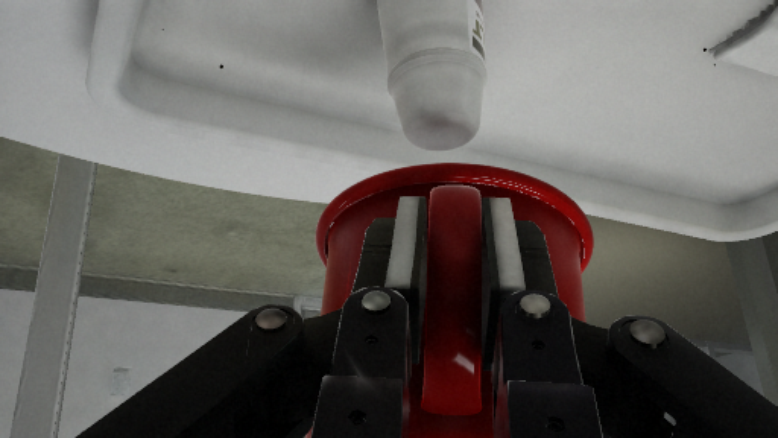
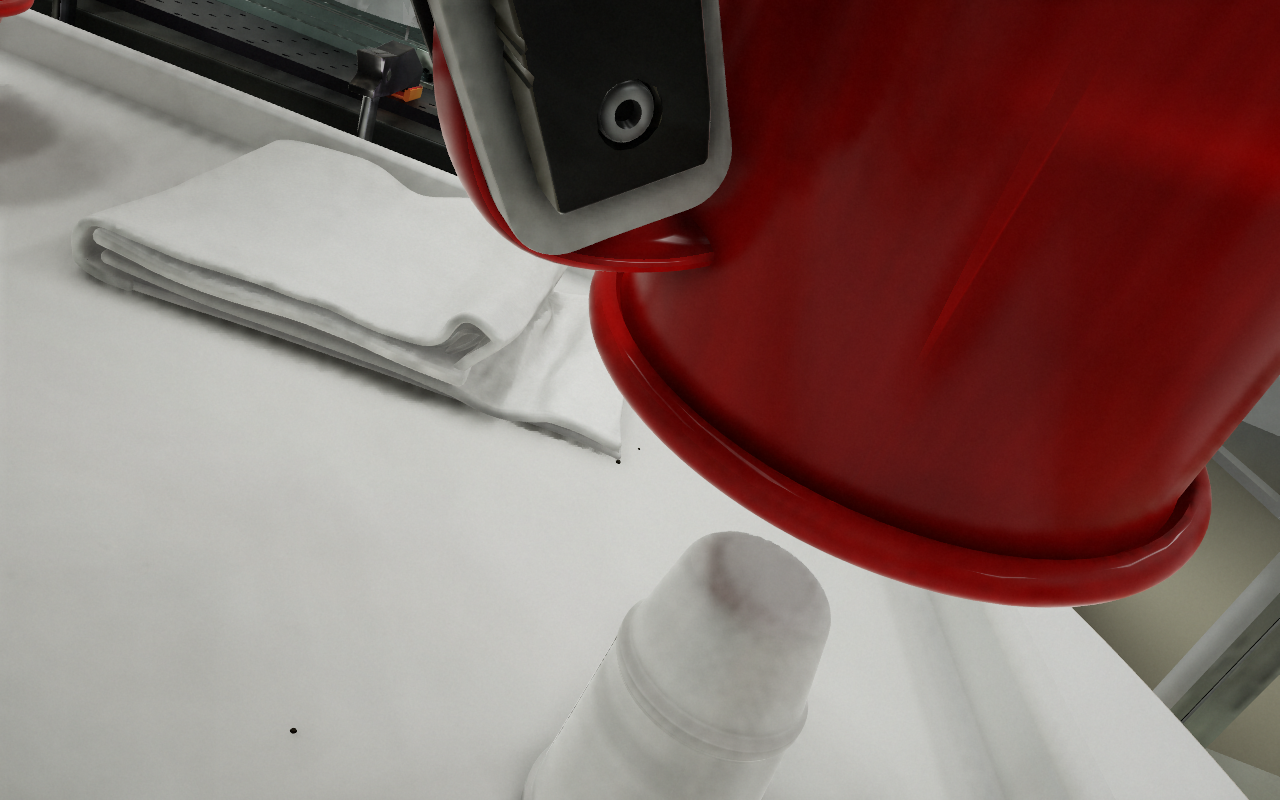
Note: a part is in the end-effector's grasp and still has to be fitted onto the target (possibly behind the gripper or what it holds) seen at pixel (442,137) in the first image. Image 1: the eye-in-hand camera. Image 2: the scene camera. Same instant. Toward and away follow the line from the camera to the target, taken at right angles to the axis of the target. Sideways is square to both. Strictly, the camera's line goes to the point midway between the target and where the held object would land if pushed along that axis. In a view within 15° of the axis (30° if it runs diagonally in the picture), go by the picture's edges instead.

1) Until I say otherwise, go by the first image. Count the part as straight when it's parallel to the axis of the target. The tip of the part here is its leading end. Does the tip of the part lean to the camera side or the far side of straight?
It leans to the far side, by 11°.

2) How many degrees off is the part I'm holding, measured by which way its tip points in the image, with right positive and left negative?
5°
